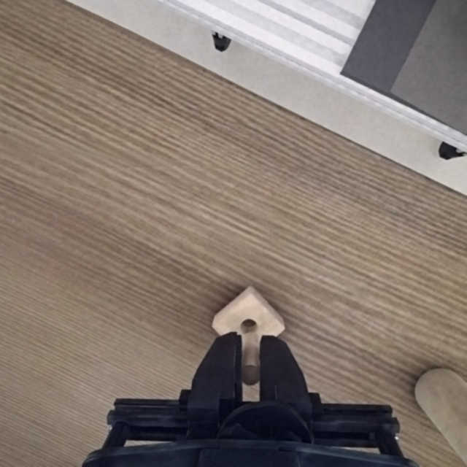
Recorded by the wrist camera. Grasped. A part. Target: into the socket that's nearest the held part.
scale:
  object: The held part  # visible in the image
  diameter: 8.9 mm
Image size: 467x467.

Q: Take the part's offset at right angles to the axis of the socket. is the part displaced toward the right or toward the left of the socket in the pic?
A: toward the right
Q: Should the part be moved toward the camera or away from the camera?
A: toward the camera
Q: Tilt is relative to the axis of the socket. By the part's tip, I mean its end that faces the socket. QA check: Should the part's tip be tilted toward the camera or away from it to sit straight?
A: The tip should be tilted 5° toward the camera.
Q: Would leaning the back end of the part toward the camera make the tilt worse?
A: Yes
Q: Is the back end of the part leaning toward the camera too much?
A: Yes
